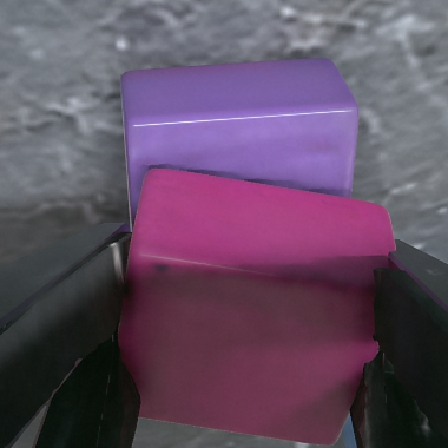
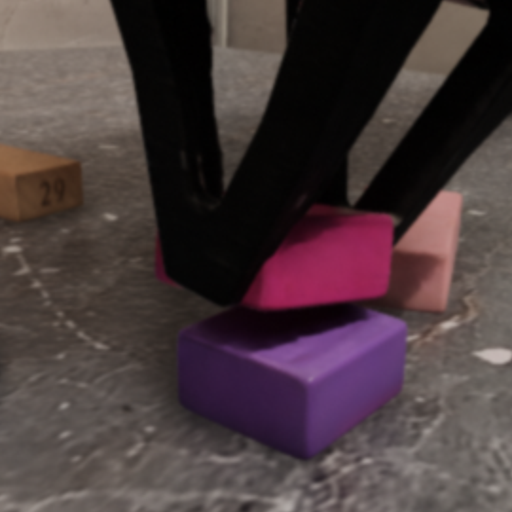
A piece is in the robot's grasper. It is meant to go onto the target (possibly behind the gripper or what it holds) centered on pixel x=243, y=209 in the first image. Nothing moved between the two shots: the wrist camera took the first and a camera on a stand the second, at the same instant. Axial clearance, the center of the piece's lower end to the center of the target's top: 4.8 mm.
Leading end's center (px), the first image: x=245, y=268
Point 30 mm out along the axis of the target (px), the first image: x=293, y=380
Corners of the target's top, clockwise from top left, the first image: x=123, y=122, x=364, y=104, x=344, y=283, x=136, y=302
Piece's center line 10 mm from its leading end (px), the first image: x=244, y=326
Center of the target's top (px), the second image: x=296, y=324
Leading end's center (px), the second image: x=271, y=290
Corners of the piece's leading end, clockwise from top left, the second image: x=151, y=281, x=278, y=272, x=389, y=298, x=262, y=313
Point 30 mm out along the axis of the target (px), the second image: x=301, y=159
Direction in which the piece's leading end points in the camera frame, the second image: [-0.09, 0.99, 0.11]
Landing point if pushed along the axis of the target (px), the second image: x=271, y=314
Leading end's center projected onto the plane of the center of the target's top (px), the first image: x=239, y=245
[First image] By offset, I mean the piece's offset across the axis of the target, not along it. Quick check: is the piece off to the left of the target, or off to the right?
It's off to the left.
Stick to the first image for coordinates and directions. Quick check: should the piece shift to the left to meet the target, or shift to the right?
It should shift to the right.
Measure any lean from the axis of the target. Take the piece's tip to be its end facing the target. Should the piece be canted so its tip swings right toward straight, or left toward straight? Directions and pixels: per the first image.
Left
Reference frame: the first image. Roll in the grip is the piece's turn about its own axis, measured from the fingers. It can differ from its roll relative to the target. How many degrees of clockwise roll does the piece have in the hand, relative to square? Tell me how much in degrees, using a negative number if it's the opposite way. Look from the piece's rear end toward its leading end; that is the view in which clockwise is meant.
+11
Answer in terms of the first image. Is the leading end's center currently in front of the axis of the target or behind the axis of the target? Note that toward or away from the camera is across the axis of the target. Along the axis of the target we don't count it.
Behind
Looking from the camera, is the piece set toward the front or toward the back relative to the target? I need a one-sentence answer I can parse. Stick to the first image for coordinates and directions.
It is set toward the back.
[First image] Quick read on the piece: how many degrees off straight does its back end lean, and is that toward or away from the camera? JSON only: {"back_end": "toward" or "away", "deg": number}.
{"back_end": "away", "deg": 3}
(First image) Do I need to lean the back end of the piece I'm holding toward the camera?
Yes.
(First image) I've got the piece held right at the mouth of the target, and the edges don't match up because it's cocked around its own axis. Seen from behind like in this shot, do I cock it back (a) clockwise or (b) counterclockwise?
b
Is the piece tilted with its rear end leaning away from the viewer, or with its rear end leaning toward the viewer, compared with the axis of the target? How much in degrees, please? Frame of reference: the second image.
Away, 12°
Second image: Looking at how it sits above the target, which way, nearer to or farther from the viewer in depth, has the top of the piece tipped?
Away from the viewer
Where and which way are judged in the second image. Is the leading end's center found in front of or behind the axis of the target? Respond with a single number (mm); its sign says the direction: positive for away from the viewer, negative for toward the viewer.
+4.1
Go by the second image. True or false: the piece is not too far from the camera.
False
